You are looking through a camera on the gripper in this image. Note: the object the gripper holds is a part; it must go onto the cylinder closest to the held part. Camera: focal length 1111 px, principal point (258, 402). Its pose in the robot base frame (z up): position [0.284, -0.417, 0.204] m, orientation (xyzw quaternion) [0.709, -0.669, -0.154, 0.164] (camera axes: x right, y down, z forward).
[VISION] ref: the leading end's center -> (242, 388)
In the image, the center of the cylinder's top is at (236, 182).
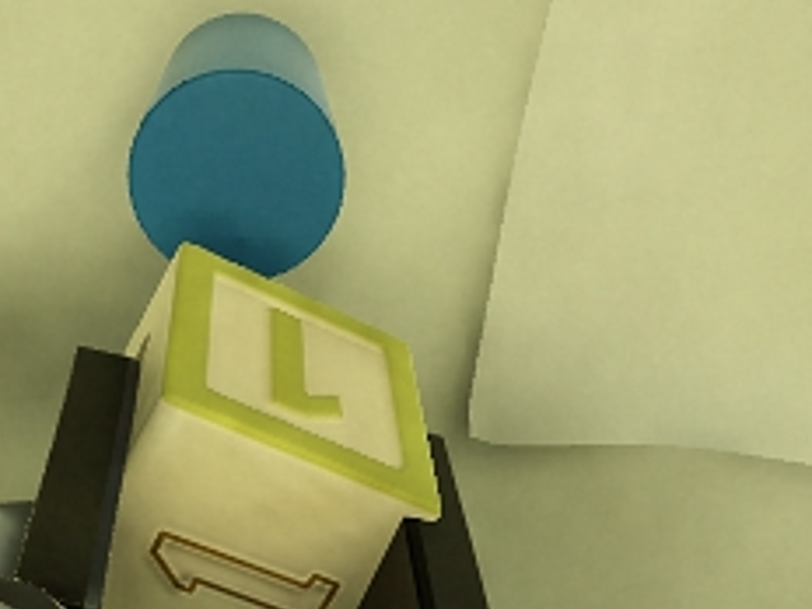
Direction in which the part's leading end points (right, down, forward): [0.01, -0.59, 0.80]
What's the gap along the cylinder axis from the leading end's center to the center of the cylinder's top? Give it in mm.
Unclear when looking along the axis: probably 13 to 29 mm. A look from the side would settle it.
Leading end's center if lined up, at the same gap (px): (232, 238)
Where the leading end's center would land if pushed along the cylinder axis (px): (244, 314)
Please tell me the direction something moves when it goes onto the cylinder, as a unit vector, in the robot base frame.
[0.00, 0.00, -1.00]
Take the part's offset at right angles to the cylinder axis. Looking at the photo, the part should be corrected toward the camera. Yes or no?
Yes
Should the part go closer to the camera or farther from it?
Closer
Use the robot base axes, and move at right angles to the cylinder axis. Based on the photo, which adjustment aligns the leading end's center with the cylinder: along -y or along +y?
+y
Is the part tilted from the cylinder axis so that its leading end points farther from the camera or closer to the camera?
Closer
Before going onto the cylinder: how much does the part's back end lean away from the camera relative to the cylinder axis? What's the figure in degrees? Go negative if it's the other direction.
11
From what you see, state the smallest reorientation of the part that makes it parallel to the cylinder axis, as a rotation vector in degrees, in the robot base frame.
[0, 11, 0]
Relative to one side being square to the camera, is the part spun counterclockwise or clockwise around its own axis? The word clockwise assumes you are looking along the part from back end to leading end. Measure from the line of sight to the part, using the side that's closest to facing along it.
Clockwise
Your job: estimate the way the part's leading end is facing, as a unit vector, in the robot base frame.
[0.18, 0.00, -0.98]
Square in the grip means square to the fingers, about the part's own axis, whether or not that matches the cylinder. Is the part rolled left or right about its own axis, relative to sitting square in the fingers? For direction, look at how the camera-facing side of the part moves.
Right
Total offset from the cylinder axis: 18.6 mm
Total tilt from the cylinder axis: 11 degrees
